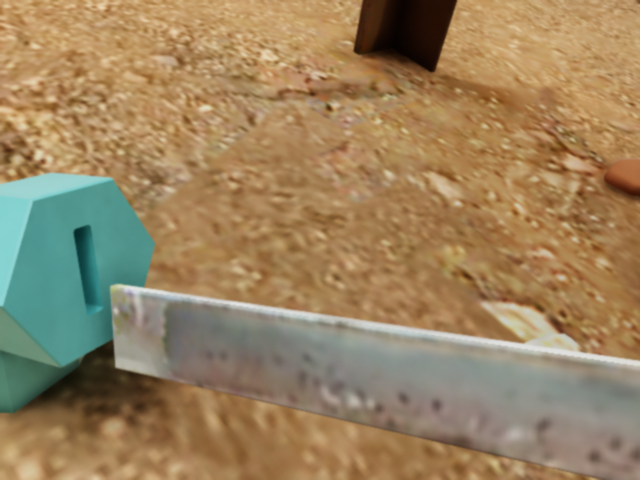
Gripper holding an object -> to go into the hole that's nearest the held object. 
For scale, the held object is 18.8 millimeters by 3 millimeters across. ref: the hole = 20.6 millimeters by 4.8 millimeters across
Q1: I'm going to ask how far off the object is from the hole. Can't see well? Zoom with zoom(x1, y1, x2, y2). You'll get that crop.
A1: zoom(20, 130, 370, 480)
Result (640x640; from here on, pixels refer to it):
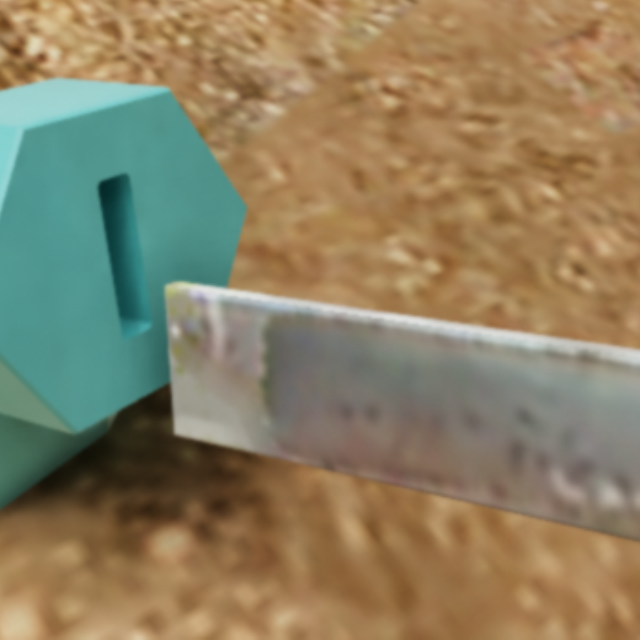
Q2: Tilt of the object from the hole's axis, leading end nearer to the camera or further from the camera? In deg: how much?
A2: 0°
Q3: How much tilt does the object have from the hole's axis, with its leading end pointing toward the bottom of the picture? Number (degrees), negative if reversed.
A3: 2
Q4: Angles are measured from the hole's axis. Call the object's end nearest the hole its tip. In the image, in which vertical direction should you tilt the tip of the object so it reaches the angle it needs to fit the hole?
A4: Up
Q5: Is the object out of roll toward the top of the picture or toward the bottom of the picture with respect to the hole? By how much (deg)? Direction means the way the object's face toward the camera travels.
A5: 7° up
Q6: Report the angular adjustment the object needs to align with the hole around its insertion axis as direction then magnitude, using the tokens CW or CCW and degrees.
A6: CCW 7
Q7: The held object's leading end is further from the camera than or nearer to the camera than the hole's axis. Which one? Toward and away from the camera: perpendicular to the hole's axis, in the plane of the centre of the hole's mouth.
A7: Further
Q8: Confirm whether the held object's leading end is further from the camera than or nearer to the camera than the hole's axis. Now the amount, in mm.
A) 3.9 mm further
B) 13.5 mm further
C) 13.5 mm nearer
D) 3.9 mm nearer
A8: A
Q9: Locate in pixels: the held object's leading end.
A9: (176, 358)
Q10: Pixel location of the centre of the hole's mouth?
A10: (125, 257)
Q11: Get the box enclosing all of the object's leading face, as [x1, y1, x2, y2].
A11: [162, 280, 190, 436]
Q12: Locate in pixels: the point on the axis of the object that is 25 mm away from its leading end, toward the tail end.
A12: (343, 390)
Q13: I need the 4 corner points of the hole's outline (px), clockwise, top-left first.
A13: (96, 182), (128, 171), (152, 327), (123, 341)
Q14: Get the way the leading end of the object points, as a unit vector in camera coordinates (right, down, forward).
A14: [-0.89, -0.08, 0.45]
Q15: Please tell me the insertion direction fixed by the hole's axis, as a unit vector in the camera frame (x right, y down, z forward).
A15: [-0.88, -0.11, 0.46]
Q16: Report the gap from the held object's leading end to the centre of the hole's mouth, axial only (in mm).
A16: 8.5
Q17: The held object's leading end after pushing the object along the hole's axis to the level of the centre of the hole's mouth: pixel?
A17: (126, 346)
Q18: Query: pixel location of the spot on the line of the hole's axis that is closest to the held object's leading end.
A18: (176, 266)
